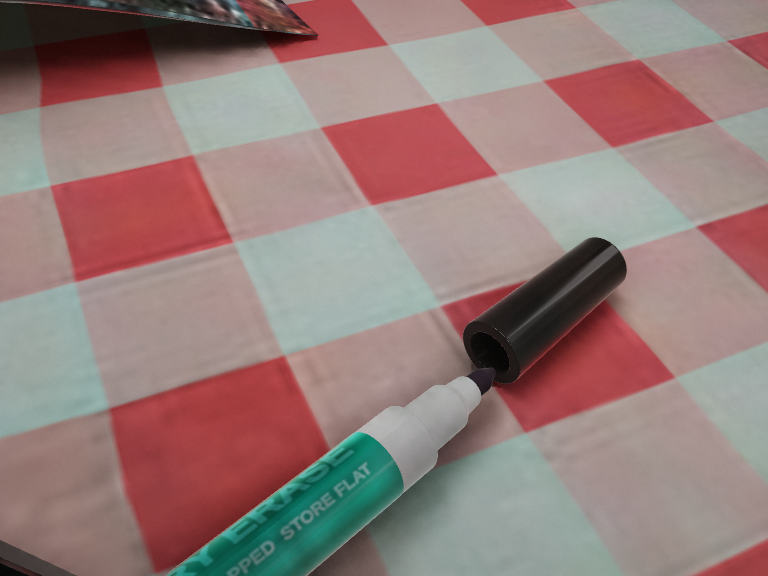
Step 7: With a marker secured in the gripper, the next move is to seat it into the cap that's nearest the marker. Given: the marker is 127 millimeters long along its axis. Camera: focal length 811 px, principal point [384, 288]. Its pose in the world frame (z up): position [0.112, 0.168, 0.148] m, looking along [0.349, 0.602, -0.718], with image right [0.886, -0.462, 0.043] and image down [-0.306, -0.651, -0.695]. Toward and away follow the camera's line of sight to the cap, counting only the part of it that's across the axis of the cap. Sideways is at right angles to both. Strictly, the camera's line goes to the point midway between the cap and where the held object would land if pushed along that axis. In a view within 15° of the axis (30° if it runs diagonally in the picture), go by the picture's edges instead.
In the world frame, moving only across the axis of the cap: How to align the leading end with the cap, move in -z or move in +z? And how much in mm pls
-z, 1.7 mm
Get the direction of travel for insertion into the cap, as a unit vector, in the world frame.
[0.96, 0.29, 0.00]
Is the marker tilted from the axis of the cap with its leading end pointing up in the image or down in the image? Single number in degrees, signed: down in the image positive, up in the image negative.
1
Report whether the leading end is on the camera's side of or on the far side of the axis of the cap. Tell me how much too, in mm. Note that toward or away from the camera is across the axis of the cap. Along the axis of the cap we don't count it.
Camera's side, 3.2 mm
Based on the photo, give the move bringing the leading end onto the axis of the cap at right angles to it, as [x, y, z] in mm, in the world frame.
[-1.3, 4.1, -1.7]
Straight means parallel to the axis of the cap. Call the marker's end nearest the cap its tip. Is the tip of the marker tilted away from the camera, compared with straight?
Yes
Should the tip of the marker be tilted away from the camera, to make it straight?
No
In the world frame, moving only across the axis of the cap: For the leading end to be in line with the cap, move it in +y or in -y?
+y
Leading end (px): [493, 370]
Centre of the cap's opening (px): [489, 353]
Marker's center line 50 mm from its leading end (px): [322, 507]
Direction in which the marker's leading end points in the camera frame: [0.70, -0.44, 0.56]
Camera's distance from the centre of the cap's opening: 18.3 cm
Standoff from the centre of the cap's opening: 4.2 mm
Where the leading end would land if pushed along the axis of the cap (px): [505, 360]
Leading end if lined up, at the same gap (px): [477, 363]
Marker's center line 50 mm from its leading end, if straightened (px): [319, 514]
